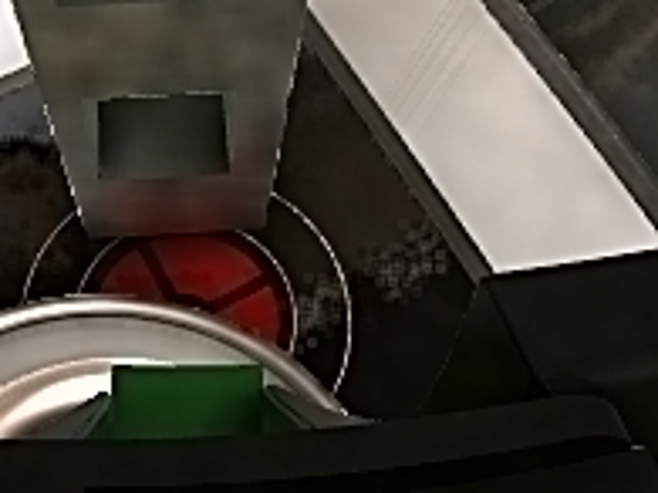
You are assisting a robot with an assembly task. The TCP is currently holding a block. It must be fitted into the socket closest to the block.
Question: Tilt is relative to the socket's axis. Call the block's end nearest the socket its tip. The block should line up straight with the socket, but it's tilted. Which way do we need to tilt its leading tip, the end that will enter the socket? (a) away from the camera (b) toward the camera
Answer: b
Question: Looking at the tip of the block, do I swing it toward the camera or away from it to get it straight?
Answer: Toward
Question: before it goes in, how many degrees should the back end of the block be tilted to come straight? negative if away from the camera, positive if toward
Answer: -10.2°
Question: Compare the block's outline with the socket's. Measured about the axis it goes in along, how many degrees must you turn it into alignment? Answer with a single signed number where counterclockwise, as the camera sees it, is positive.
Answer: +7.8 degrees
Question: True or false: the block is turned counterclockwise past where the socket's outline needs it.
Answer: False
